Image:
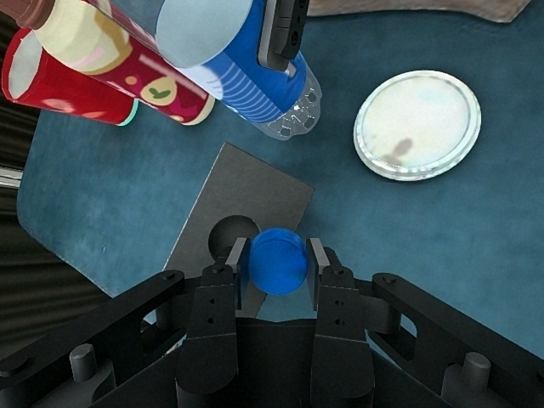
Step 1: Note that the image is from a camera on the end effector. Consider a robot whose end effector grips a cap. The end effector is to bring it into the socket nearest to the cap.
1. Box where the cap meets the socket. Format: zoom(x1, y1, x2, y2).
zoom(160, 150, 380, 370)
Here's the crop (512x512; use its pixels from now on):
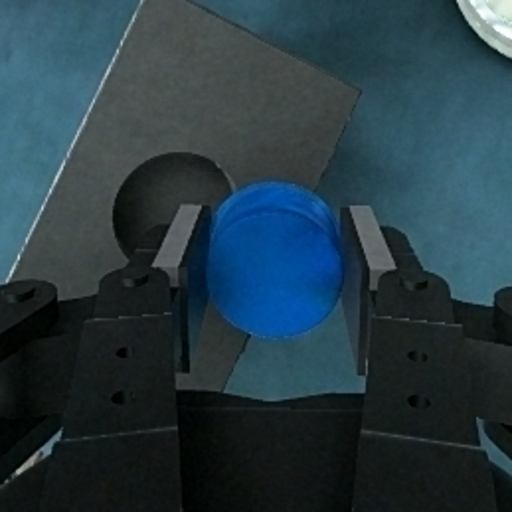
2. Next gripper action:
Tilt the cap's back end 16° right and 9° toward the top of the picture, pivoting on its leading end. Move the cap 20.6 mm left and 3.6 mm toward the top of the picture. Then guide it straight in.
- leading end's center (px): [274, 244]
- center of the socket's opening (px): [179, 216]
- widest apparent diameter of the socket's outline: 132 px
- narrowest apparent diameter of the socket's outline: 126 px
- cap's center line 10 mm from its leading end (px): [274, 263]
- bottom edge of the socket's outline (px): [179, 280]
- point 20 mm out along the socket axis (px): [190, 235]
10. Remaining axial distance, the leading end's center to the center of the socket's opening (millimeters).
Unclear from nearly end-on: about 16 to 34 mm. A side view would settle it.
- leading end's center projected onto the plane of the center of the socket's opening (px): [254, 225]
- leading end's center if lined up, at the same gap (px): [190, 235]
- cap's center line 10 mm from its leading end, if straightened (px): [286, 255]
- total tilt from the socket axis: 18°
